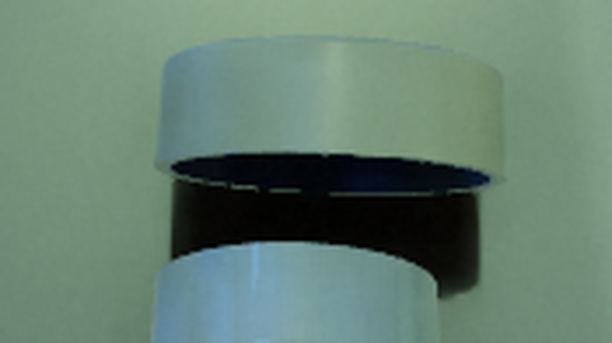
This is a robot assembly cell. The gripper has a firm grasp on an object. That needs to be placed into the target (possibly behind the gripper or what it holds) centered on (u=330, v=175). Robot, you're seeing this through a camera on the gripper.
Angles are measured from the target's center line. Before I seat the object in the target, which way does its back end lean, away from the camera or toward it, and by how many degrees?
Toward the camera, by 13 degrees.

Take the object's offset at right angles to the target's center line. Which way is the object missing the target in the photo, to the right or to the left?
It's missing it to the left.

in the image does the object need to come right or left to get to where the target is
right

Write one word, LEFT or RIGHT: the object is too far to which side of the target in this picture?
LEFT
